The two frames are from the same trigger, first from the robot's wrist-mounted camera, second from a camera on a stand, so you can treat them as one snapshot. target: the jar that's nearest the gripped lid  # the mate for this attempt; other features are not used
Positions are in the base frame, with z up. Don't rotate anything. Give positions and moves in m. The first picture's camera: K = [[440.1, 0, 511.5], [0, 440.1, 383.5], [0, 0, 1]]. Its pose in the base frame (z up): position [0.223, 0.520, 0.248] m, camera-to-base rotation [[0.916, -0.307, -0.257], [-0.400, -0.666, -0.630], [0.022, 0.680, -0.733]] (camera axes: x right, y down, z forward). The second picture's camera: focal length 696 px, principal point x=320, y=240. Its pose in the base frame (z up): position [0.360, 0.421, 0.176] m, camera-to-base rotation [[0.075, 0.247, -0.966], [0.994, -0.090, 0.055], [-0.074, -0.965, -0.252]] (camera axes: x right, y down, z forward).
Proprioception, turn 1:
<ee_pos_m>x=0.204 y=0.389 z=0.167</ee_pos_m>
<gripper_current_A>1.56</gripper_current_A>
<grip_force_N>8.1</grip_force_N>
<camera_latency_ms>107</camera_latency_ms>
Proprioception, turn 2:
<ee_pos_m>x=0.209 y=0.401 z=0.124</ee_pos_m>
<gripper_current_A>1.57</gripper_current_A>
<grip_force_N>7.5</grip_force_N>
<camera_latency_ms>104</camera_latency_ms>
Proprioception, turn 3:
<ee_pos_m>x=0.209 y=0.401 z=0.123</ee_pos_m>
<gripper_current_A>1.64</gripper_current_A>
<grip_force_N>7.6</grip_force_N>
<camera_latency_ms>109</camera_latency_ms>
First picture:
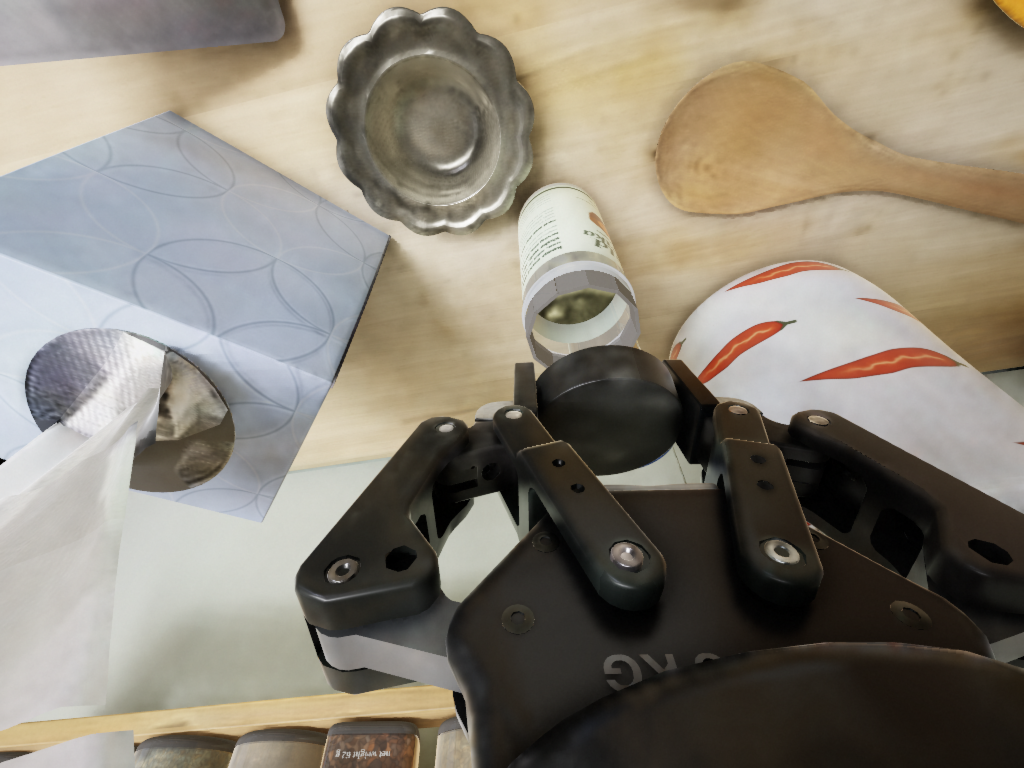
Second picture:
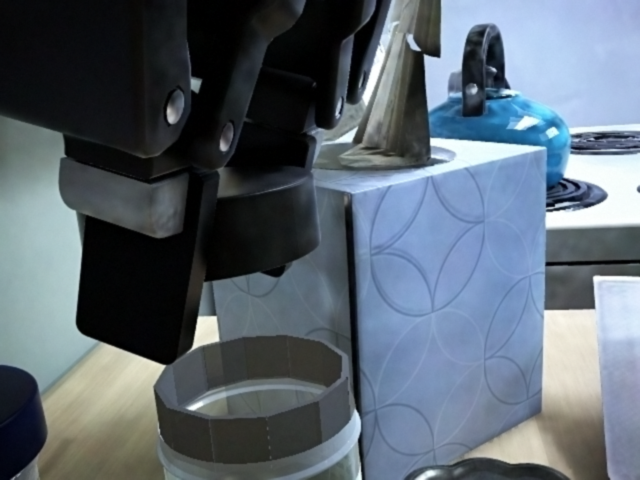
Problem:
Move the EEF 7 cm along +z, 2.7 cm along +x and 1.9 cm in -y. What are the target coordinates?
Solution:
x=0.236 y=0.382 z=0.193
